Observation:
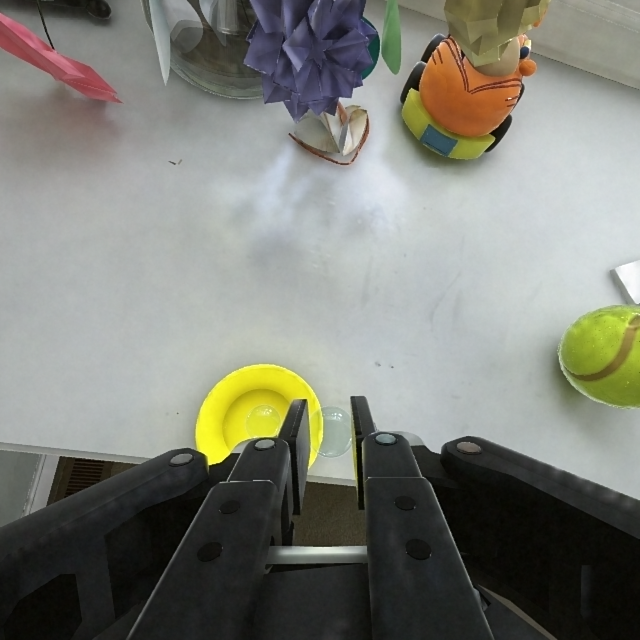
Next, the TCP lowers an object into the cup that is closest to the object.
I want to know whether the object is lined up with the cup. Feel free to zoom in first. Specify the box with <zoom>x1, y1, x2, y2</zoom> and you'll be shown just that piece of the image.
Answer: <zoom>140, 240, 460, 560</zoom>
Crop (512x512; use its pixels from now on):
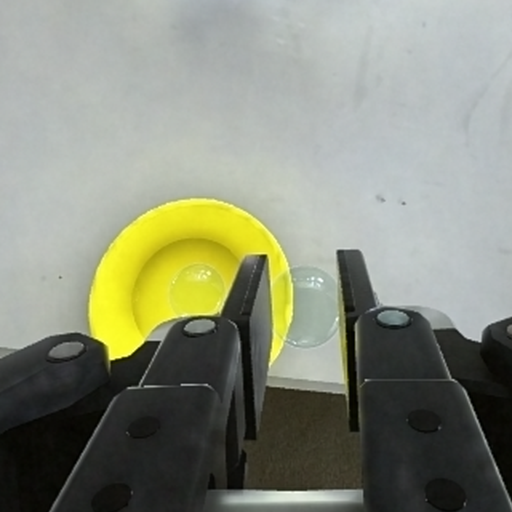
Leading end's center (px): (305, 305)
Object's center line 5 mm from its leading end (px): (304, 308)
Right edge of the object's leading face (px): (345, 306)
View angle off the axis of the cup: 3 degrees
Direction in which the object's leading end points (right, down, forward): [0.06, 0.16, 0.99]
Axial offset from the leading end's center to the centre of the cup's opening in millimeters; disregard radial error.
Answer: Can't tell exactly from nearly end-on: roughly 19 to 36 mm. A look from the side would help.
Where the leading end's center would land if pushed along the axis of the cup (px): (281, 300)
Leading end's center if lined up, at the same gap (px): (199, 303)
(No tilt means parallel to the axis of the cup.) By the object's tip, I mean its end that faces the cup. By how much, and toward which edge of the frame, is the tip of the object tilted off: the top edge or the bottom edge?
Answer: 7° toward the top edge
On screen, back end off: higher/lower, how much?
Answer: Lower, 7°
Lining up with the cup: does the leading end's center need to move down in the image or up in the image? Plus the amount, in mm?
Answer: 0 mm
